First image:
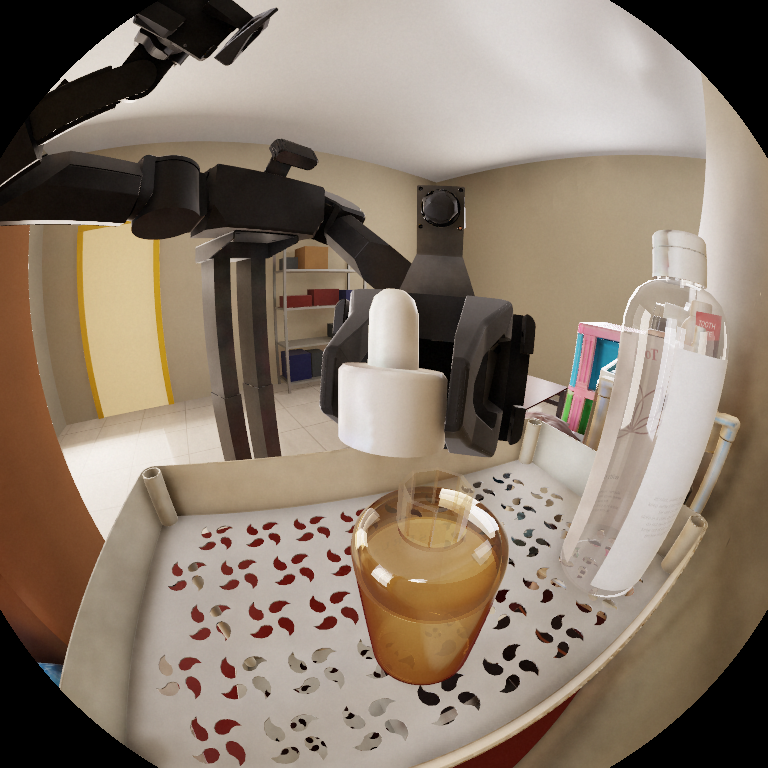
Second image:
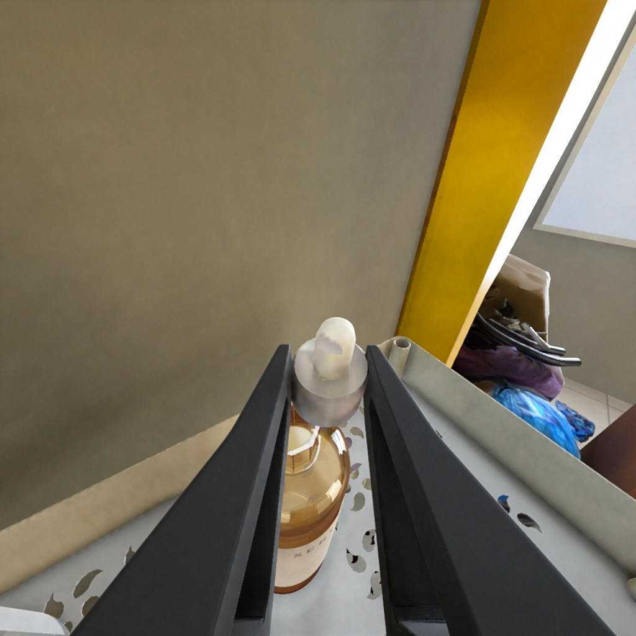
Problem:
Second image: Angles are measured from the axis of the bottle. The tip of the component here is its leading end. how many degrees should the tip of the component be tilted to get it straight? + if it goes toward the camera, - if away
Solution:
+12°
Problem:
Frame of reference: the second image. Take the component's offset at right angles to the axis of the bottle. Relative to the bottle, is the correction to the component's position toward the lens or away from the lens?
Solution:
Toward the lens
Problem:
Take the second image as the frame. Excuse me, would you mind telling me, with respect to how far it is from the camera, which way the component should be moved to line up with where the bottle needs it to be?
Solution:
Nearer the camera
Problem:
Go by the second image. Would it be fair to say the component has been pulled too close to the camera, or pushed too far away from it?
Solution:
pushed
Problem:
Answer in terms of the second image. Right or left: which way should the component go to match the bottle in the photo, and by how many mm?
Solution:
Left, 11.7 mm
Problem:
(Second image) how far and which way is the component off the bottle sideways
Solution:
11.7 mm right
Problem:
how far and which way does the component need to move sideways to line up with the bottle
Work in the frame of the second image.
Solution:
11.7 mm left
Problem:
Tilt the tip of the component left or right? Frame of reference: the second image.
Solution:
Left
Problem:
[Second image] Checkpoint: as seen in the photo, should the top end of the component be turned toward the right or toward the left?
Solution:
right
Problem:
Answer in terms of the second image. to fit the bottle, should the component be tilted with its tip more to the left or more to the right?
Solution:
left
